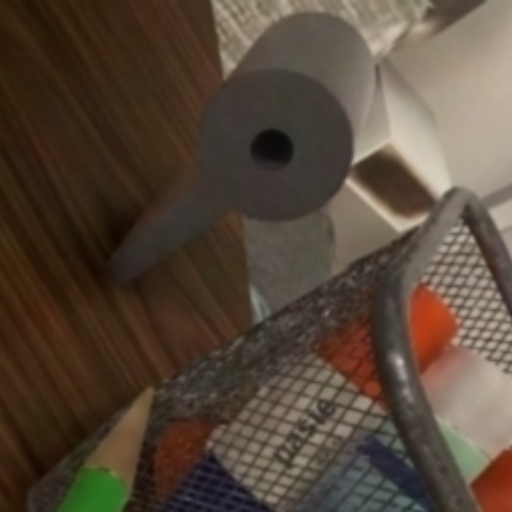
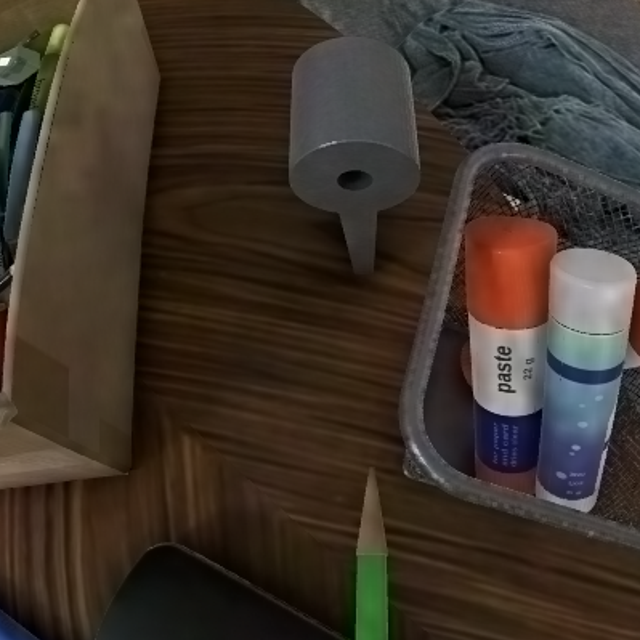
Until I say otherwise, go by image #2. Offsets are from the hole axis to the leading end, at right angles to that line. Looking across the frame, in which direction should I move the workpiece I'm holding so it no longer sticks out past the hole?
To the left.

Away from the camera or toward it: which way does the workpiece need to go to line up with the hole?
toward

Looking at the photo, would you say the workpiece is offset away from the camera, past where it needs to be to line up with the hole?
Yes

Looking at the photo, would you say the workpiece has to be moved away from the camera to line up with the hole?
No

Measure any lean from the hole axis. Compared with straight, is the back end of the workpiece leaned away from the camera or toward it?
Toward the camera
